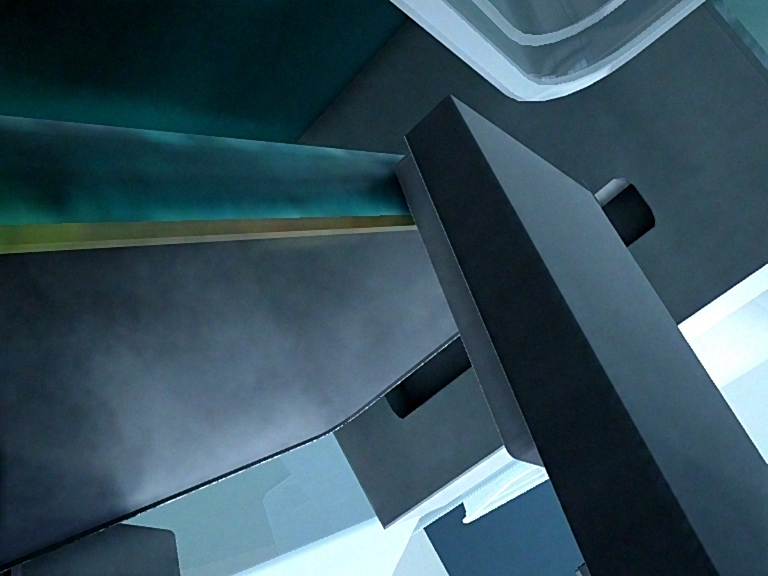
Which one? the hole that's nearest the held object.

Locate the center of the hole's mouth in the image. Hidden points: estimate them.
(501,307)
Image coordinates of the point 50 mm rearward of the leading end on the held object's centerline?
(312,348)
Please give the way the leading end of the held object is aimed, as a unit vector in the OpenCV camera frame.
[0.48, -0.08, 0.87]
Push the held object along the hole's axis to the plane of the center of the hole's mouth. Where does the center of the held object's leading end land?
(516,307)
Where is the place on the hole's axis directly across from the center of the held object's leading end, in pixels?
(434,313)
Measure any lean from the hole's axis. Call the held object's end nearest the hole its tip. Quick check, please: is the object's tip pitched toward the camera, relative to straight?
No
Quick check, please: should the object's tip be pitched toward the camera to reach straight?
Yes
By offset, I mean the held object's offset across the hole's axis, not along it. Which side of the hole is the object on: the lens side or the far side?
the lens side
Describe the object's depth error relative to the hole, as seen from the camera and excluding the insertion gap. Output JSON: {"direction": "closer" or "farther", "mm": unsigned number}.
{"direction": "closer", "mm": 3.9}
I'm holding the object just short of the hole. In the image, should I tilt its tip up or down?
Down
